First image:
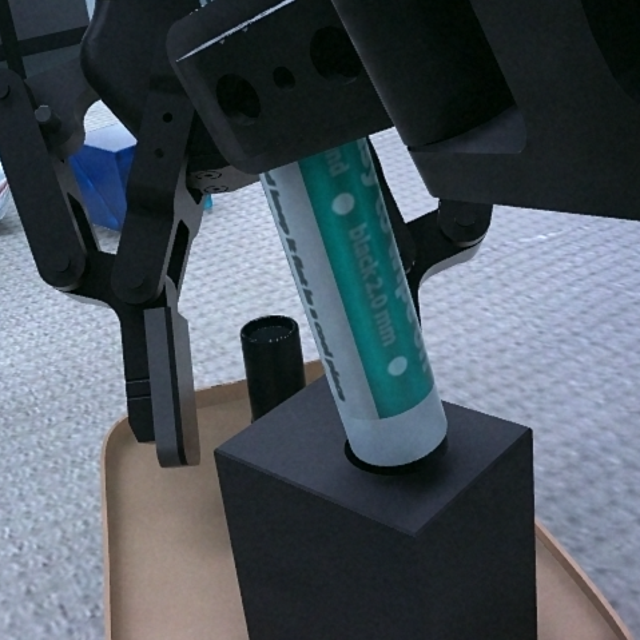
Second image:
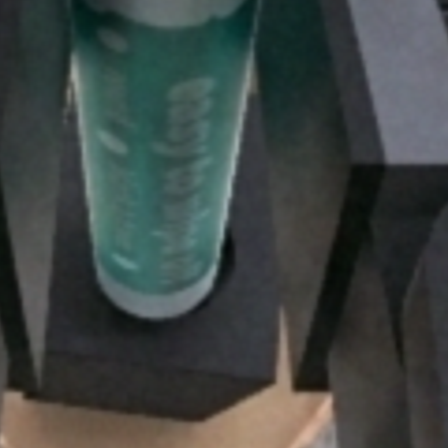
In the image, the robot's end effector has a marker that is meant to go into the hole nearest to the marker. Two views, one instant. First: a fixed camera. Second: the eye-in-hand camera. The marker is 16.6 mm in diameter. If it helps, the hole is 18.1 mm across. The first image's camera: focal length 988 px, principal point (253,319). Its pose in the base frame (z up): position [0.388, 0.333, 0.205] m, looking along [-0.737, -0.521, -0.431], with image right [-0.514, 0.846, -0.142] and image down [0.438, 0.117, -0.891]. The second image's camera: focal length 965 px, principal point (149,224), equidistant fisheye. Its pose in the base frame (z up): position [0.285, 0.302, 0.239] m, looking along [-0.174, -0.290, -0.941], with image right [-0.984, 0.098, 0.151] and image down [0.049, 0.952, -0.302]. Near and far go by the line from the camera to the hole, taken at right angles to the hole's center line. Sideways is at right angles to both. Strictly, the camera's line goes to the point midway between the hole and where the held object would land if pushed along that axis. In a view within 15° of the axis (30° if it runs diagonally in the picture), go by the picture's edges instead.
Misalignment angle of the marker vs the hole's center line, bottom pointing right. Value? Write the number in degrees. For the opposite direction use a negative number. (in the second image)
+10

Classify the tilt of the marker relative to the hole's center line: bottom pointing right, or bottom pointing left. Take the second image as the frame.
right

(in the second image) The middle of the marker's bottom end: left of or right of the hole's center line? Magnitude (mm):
left, 1.4 mm

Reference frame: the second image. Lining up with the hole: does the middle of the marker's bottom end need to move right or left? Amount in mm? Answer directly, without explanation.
right, 1.4 mm

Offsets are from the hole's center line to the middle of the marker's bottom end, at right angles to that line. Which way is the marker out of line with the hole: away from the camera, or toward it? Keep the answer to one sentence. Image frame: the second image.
It is out of line toward the camera.

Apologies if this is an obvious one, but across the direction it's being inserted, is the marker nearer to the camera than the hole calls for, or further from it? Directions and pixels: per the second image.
nearer

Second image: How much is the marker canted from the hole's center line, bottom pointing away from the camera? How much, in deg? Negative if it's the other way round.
-1
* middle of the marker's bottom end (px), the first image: (398,435)
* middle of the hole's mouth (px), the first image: (395,445)
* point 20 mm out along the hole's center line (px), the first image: (386,344)
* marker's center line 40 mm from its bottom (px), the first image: (334,228)
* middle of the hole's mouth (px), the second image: (174,252)
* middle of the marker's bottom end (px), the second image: (156,262)
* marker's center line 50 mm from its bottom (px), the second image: (162,59)
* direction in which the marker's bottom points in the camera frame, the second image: [0.00, 0.41, 0.91]
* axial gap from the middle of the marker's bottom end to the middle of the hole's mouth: 4.9 mm
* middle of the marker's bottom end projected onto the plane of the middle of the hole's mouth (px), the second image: (150,271)
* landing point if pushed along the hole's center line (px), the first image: (401,459)

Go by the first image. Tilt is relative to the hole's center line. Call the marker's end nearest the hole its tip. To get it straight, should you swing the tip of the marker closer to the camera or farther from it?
closer
